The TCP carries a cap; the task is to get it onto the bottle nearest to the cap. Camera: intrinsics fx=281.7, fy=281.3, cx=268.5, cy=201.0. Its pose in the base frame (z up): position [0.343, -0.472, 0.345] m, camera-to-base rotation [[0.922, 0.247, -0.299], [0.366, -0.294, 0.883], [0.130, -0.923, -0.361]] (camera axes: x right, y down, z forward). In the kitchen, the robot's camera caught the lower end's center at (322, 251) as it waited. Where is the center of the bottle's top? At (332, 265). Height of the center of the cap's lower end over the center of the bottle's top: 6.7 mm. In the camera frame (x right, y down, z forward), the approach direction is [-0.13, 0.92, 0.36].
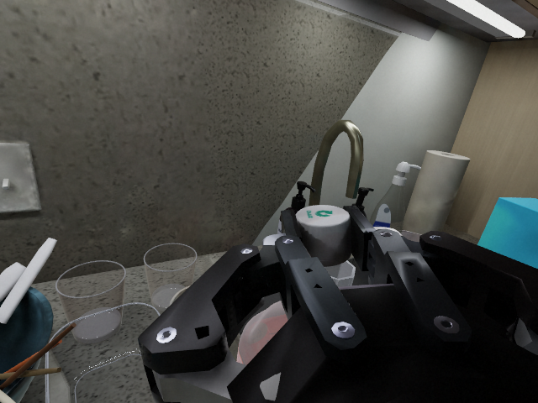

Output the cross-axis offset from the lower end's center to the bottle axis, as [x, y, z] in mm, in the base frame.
[7.8, -0.6, 0.0]
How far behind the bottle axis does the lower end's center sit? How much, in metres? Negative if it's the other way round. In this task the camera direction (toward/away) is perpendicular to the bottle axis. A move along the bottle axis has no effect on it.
+0.0011
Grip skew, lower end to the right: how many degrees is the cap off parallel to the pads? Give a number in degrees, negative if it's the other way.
0
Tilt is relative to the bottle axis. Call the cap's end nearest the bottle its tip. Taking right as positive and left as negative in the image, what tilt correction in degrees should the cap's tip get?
-11°
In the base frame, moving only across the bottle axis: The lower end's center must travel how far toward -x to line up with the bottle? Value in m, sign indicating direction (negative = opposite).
-0.0078
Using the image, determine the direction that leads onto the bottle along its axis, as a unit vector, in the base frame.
[0.00, 0.00, -1.00]
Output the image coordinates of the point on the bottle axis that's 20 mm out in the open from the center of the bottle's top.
(340, 235)
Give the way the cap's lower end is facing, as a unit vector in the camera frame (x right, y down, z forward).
[0.06, 0.93, 0.36]
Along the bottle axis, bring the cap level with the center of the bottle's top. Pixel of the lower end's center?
(319, 260)
